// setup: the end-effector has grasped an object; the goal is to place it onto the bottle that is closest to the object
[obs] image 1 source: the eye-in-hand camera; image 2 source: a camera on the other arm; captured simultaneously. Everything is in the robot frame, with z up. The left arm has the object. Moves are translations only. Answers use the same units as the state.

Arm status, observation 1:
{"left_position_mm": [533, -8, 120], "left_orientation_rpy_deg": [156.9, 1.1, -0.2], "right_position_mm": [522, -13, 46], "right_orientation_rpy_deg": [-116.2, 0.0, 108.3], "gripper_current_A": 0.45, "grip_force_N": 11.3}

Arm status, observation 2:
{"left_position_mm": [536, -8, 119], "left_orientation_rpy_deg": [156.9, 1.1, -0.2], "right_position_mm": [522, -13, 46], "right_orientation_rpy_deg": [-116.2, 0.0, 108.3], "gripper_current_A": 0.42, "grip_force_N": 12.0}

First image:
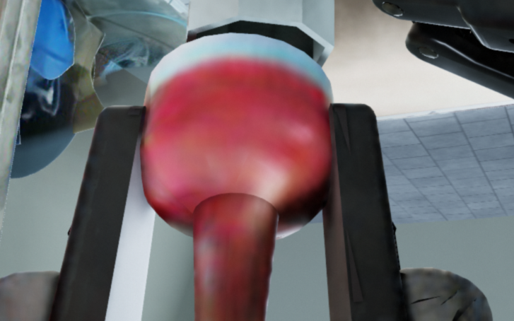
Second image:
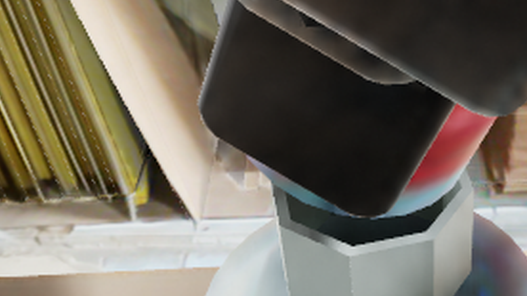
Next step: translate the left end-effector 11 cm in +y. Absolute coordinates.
[536, 102, 119]

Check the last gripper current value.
0.42 A
